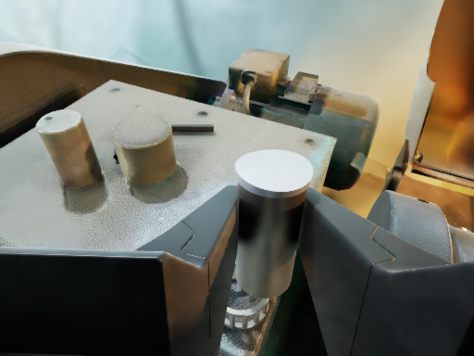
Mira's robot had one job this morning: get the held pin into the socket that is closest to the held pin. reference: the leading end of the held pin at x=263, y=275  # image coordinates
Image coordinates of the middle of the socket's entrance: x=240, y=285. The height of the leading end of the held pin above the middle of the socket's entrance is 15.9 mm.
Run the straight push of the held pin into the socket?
Not yet. Tilt the held pin's back end 9° toward the viewer, pivoting on its bottom. Shift the held pin 8.2 mm to the left and 3.9 mm away from the viewer. Then slide it straight in.
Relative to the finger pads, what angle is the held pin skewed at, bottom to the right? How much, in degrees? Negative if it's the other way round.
0
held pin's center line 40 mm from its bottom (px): x=272, y=183
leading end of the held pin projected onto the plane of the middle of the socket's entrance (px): x=260, y=296
